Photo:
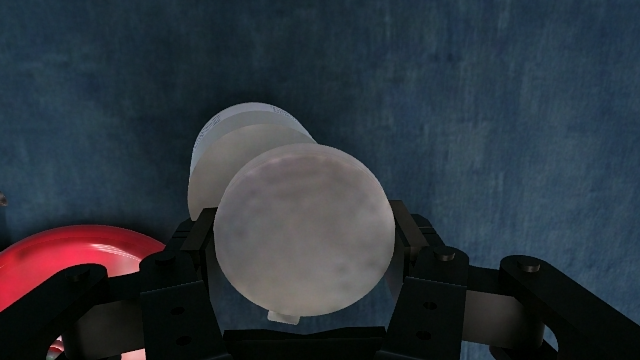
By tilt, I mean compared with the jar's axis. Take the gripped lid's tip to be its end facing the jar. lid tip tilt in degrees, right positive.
11

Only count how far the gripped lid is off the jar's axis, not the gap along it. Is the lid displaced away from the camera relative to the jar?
Yes

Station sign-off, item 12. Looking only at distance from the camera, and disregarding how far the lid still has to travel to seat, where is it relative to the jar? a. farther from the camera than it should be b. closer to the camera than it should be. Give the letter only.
a

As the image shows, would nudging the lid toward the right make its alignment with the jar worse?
Yes
